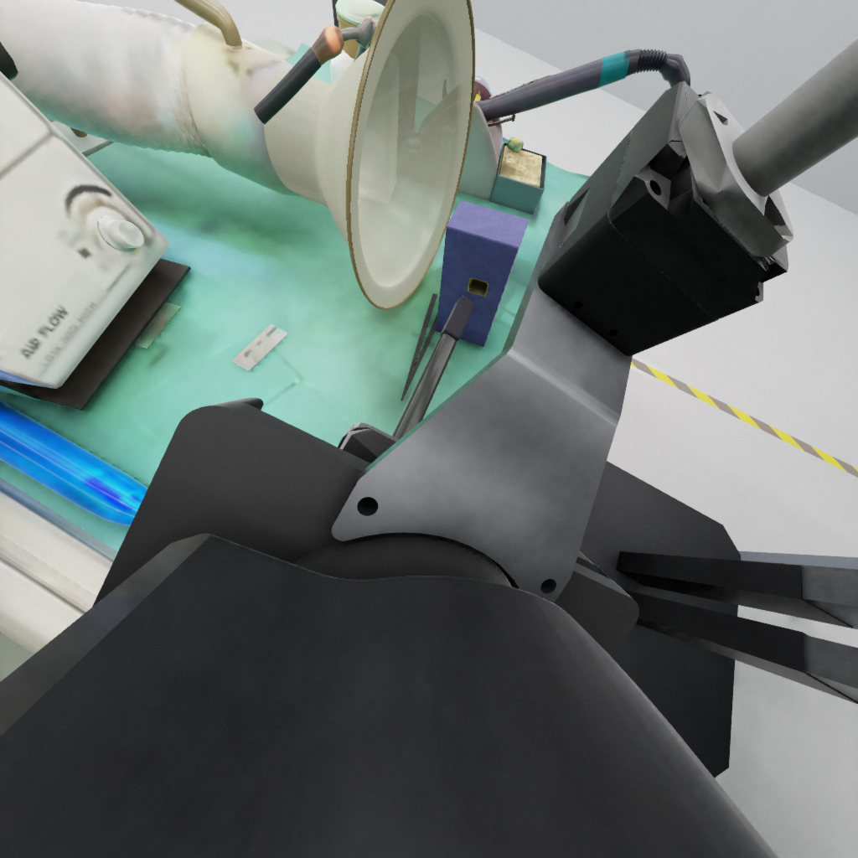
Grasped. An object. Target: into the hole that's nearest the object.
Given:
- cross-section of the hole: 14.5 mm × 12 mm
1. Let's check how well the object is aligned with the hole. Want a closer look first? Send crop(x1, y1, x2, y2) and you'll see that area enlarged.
crop(420, 240, 540, 360)
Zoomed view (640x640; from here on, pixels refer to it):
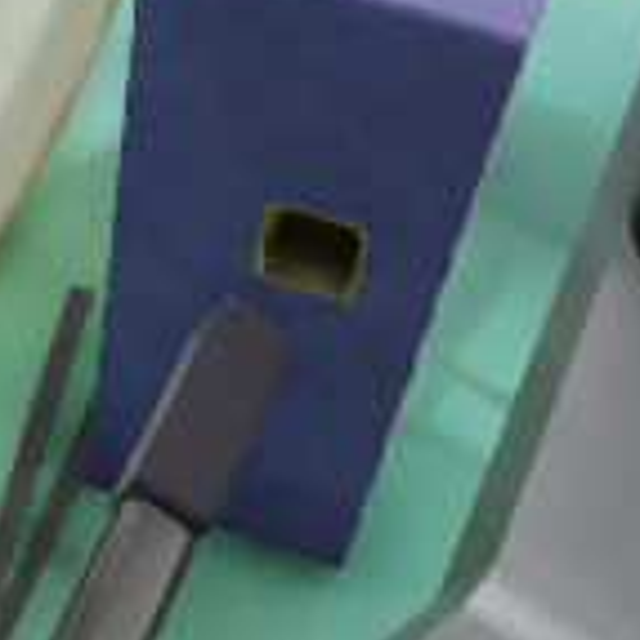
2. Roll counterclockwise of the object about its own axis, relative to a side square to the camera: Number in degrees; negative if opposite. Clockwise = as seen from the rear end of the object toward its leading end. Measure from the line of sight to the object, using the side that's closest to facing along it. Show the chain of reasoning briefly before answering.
Across its leading end, its midline runs from [214, 309] to [279, 358]
Square to the camera, that would run from [211, 315] to [283, 352]
So it's rolled about 13° clockwise
So: -13
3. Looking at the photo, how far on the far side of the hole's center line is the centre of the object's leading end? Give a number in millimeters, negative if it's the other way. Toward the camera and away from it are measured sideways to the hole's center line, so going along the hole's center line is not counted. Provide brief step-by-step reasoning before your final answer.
Leading end at [247, 333], hole at [309, 252]
Gap along the axis ≈ 24.3 mm
Pushed straight in, it lands at [297, 221]
Its miss has a component of 22.4 px towards the camera
Scale that way ≈ 5.83 px/mm
Offset = 22.4 / 5.83 = 3.8 mm
So: -3.8
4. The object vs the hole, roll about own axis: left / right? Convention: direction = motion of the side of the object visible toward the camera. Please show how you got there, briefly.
Across its leading end, its midline runs from [214, 309] to [279, 358]
Matched to the hole, that would run from [209, 321] to [285, 346]
So it's rolled about 23° right
So: right
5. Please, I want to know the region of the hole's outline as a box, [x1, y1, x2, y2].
[257, 203, 365, 298]
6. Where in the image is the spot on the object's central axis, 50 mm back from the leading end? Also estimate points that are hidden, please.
[125, 592]
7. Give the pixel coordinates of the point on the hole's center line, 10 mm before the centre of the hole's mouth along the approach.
[290, 296]
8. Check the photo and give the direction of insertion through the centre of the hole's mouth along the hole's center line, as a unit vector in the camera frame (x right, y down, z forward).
[0.35, -0.86, 0.37]
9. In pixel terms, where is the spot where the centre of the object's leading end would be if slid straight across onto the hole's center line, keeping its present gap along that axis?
[261, 363]
